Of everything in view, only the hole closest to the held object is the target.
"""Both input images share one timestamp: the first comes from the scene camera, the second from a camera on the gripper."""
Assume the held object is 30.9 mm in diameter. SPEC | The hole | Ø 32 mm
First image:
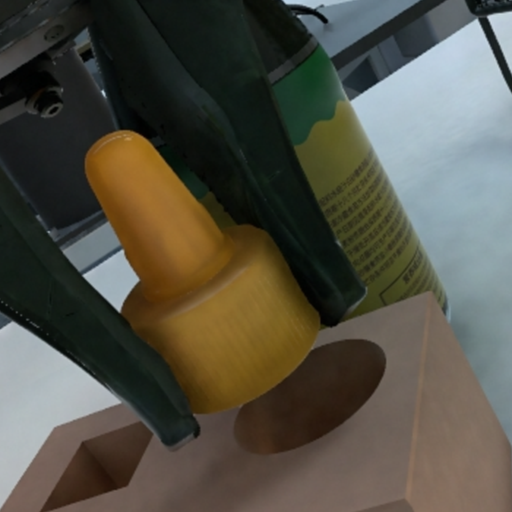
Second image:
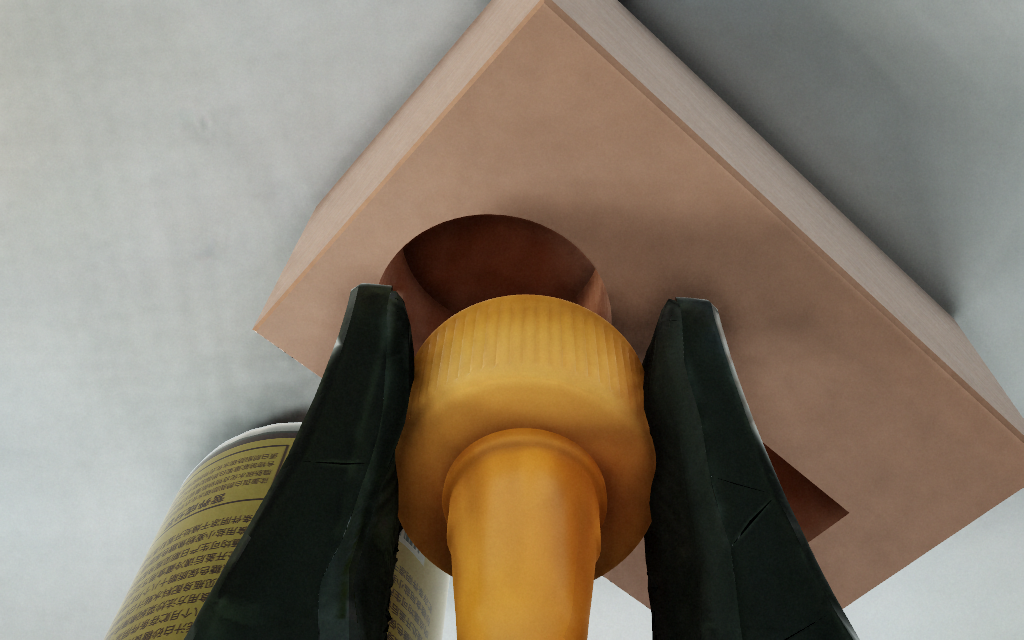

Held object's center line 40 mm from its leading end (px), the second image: (522, 627)
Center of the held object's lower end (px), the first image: (246, 356)

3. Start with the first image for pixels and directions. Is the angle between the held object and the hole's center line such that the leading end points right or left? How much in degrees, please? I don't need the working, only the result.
0.0°
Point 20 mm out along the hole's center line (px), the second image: (482, 409)

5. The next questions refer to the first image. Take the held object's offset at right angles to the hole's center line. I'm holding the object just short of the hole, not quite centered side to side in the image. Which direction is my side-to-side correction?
Rightward.

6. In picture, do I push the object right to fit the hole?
Yes

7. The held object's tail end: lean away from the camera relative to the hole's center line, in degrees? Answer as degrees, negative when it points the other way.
-3.8

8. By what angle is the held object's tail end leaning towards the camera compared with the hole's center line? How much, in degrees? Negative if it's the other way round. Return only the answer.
3.8
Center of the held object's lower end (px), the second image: (526, 403)
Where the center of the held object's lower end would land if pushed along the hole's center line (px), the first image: (276, 402)
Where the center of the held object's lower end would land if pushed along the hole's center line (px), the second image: (528, 356)
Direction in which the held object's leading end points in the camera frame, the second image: [0.02, -0.44, 0.90]
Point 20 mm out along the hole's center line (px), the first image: (254, 308)
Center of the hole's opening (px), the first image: (308, 393)

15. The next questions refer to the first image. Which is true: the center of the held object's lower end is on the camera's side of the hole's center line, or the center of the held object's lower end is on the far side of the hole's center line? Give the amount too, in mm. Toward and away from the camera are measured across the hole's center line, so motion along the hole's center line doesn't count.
Far side, 4 mm

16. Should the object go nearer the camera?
Yes
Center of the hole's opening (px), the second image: (492, 324)
